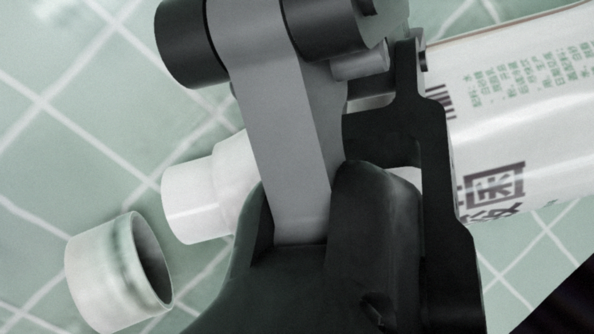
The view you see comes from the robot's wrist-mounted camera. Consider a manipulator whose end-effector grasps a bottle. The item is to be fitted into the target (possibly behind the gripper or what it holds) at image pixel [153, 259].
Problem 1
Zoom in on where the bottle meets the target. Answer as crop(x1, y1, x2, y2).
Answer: crop(70, 74, 330, 334)
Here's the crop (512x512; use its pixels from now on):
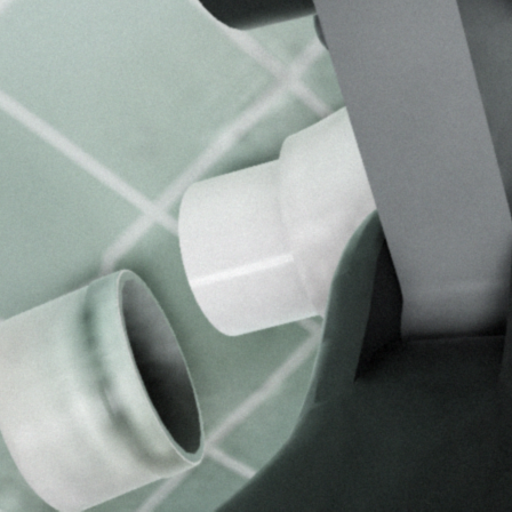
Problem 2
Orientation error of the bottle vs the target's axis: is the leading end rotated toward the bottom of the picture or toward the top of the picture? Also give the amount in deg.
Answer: 7.3° up
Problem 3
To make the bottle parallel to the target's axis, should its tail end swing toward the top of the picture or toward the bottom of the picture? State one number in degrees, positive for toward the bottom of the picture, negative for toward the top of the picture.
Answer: -7.3
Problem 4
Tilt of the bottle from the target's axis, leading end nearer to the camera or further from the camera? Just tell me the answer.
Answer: further
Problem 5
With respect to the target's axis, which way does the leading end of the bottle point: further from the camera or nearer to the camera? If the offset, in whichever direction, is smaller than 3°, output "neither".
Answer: further
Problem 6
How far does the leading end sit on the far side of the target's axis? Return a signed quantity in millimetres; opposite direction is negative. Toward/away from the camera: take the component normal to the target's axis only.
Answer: 5
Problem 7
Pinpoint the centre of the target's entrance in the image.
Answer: (163, 365)
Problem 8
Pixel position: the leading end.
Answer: (219, 258)
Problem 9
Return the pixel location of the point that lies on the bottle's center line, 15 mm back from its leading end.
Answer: (292, 238)
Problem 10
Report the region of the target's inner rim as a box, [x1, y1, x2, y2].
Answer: [121, 279, 200, 454]
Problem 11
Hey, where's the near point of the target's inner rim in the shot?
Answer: (141, 379)
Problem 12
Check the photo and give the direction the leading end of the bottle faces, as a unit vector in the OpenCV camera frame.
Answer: [-0.96, 0.26, 0.14]
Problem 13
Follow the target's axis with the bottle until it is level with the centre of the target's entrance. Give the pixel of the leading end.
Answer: (140, 289)
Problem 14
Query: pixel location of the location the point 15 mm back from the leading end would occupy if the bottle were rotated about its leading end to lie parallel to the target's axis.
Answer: (293, 228)
